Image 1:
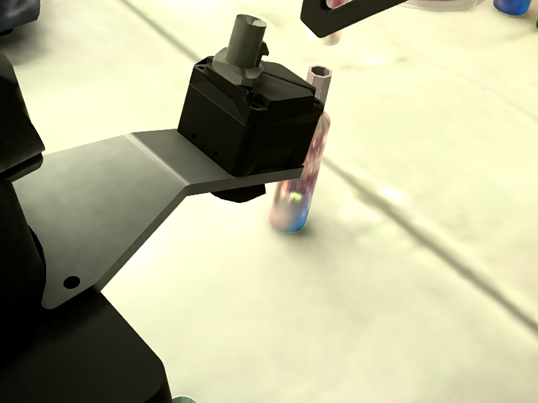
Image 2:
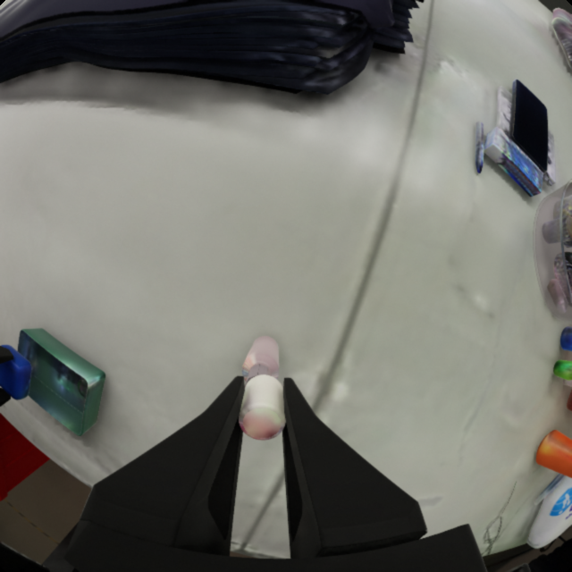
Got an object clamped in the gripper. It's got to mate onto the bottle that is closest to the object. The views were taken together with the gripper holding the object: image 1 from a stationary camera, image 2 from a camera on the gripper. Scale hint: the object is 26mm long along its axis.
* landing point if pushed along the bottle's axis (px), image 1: (317, 65)
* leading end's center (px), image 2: (264, 390)
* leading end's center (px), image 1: (323, 37)

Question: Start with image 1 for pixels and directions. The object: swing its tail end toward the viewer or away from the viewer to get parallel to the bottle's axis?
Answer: away

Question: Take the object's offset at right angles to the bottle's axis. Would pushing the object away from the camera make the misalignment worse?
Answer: Yes

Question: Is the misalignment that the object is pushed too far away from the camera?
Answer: Yes
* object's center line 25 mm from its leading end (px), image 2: (262, 422)

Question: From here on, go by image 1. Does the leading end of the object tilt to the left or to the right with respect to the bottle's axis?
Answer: left

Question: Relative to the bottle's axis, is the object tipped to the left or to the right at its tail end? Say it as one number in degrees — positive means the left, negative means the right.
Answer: -7
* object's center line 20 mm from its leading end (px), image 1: (336, 1)

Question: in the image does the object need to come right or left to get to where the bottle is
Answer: right

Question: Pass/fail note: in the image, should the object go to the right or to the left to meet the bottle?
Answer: To the right
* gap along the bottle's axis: 15.7 mm
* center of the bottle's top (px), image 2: (257, 387)
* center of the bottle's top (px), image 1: (320, 71)
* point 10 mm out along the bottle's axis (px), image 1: (324, 53)
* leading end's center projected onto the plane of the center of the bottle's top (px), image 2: (265, 379)

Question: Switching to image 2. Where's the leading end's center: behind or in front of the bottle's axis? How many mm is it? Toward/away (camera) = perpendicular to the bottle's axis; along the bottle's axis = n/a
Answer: in front, 4.6 mm

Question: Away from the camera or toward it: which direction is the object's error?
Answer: Toward the camera.
